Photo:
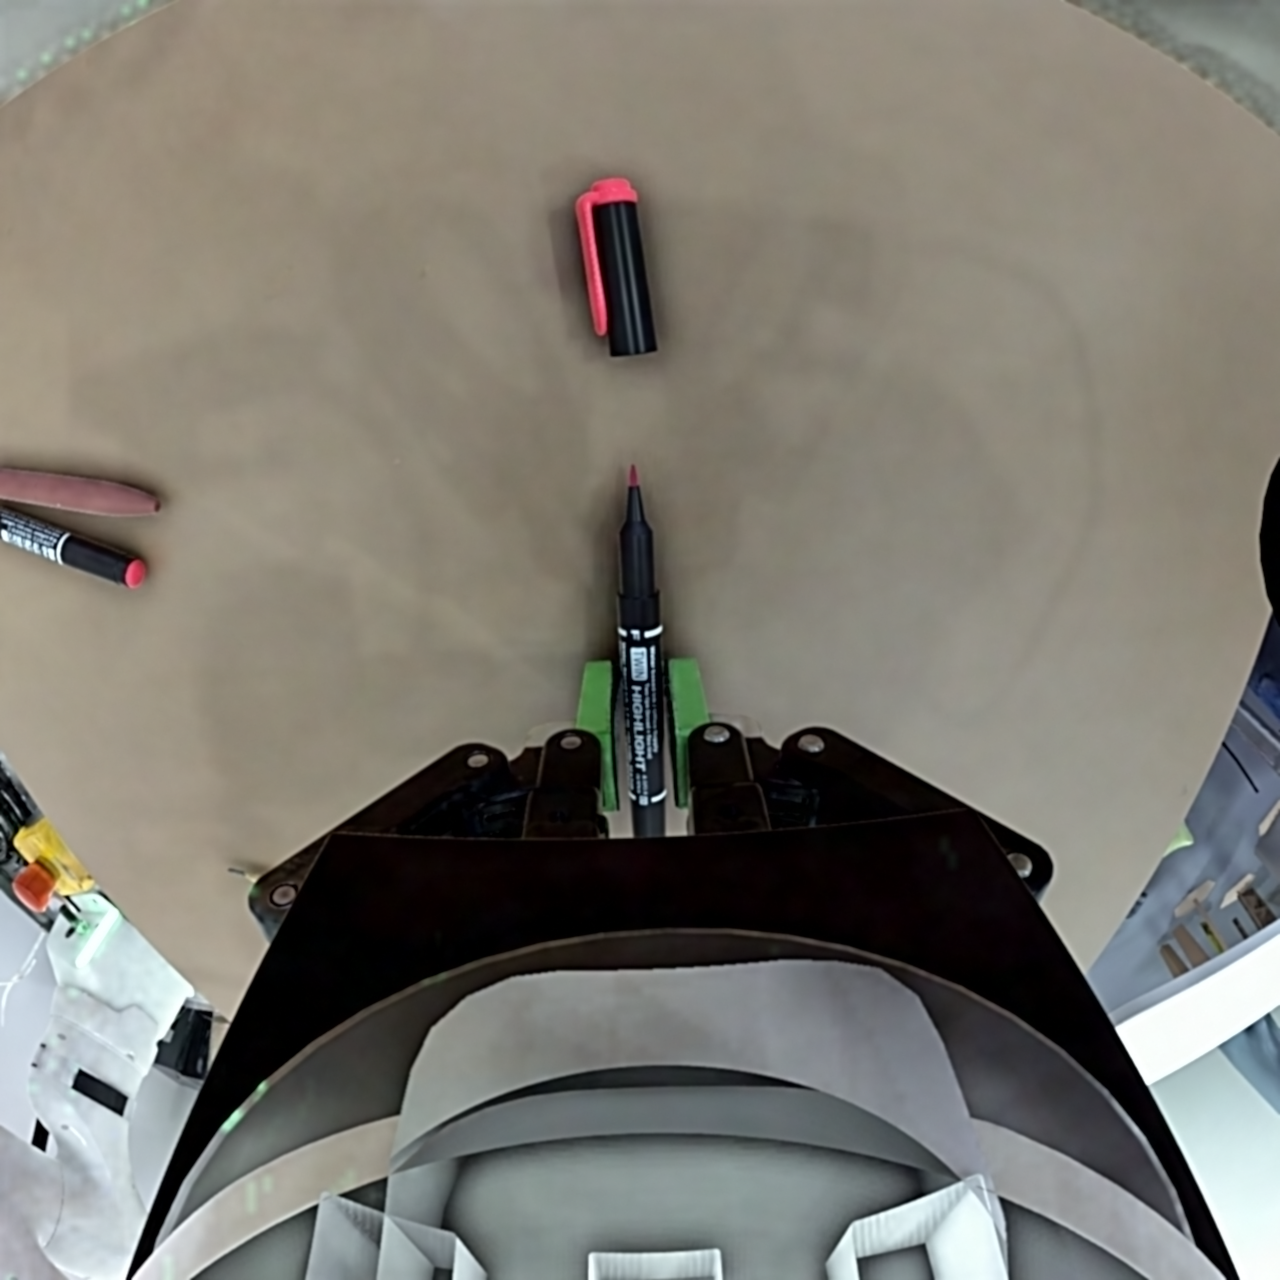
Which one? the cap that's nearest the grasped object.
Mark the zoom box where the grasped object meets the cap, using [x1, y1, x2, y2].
[470, 270, 780, 580]
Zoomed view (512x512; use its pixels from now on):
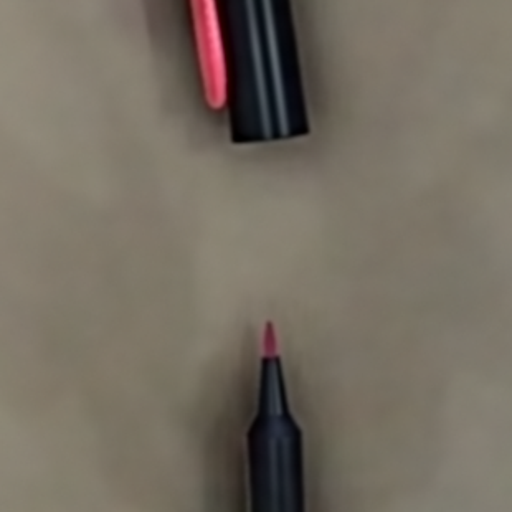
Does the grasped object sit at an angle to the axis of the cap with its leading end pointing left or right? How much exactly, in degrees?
Right, 5 degrees
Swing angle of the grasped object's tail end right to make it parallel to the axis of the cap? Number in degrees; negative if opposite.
+5
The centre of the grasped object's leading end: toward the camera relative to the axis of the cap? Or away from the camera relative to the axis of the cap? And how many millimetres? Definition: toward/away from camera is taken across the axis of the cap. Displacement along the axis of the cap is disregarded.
Unclear from this view: somewhere between 7 mm toward and 8 mm away. I'd look again from closer, or from another side.
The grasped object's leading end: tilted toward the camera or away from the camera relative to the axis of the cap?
Away
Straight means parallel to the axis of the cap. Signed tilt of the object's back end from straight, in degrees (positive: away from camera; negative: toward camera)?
-7°
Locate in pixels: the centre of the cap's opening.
(271, 138)
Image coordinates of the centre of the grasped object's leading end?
(268, 320)
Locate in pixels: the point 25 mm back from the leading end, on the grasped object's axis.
(276, 489)
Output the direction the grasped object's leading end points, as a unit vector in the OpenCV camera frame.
[-0.04, -0.92, -0.38]
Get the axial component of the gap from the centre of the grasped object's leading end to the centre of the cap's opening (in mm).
26 mm
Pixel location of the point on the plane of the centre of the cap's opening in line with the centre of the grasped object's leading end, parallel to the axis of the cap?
(243, 141)
